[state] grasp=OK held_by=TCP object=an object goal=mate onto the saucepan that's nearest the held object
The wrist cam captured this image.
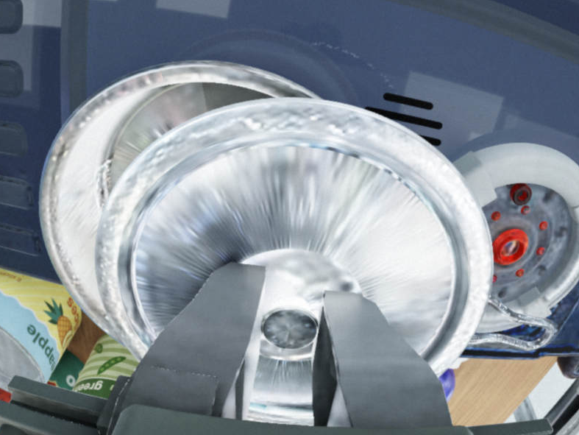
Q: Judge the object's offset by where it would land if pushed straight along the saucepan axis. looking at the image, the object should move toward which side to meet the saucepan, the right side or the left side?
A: the left side
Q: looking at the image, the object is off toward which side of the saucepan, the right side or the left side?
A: the right side
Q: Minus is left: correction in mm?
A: -23 mm
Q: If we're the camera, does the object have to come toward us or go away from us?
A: toward us
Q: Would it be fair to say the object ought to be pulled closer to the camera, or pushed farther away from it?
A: pulled
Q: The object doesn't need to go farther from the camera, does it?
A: No, it doesn't.
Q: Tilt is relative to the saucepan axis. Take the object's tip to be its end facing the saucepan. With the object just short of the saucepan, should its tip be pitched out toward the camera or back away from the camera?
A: Out toward the camera
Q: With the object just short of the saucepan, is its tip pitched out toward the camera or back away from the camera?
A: Back away from the camera
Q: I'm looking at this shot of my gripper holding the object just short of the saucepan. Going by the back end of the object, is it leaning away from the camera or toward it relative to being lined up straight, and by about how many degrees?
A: Toward the camera, 3°
